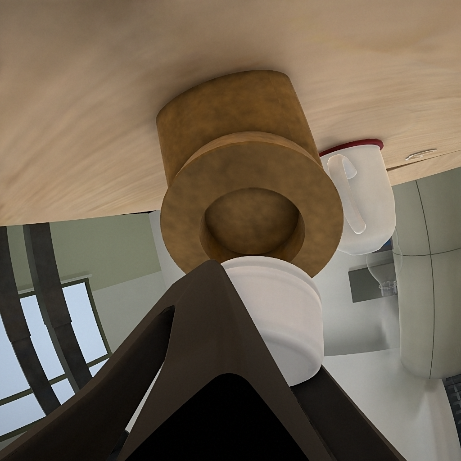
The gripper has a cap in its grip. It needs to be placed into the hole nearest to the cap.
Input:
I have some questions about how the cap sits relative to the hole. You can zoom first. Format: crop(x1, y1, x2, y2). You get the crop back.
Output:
crop(170, 190, 400, 420)
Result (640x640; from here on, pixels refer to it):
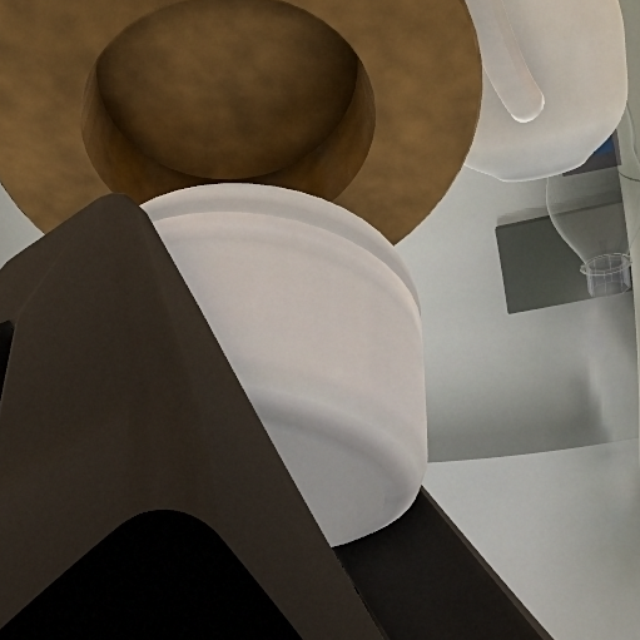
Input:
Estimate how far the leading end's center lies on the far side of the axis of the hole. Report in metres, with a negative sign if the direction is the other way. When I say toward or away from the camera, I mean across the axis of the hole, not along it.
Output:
+0.0060
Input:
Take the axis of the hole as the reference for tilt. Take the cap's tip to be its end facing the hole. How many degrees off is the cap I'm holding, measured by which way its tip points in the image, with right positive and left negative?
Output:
9°
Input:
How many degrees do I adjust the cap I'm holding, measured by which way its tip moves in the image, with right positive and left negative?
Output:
-9°
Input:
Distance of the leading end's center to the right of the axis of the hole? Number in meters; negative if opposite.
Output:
+0.0021
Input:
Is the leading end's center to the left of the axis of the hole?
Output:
No
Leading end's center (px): x=252, y=295
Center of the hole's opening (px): x=228, y=130
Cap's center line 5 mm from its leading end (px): x=246, y=334
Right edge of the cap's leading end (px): x=410, y=304
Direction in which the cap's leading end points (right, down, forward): [0.21, -0.55, 0.81]
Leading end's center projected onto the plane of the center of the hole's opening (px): x=247, y=170
